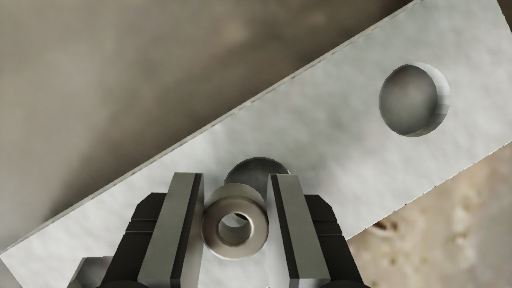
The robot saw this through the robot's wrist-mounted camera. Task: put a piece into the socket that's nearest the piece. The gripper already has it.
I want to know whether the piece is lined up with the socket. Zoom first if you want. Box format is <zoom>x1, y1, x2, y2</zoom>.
<zoom>130, 68, 350, 288</zoom>
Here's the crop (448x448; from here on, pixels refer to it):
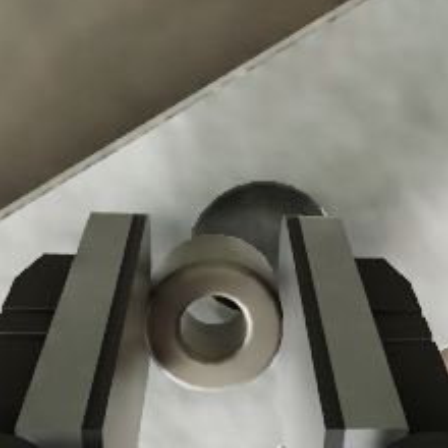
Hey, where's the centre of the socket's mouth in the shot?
[263, 256]
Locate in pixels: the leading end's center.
[213, 294]
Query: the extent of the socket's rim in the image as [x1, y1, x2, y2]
[187, 181, 337, 329]
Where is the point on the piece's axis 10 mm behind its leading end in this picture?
[213, 326]
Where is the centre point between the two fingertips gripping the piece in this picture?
[215, 312]
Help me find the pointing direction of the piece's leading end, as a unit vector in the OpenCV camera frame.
[-0.05, -0.21, 0.98]
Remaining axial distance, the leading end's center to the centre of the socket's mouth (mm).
2 mm
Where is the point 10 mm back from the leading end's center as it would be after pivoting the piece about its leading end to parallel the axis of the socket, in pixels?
[215, 319]
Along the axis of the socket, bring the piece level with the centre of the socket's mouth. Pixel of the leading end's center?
[213, 289]
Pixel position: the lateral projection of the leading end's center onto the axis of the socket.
[264, 260]
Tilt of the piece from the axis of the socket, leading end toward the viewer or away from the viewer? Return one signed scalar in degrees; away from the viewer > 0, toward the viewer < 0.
-4
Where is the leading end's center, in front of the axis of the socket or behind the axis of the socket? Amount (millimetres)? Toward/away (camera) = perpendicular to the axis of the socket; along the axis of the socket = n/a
behind, 3 mm
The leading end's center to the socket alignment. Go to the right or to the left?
right
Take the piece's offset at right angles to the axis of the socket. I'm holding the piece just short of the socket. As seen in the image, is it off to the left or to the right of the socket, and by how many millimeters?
To the left, 7 mm
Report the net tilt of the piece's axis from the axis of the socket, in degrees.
5°
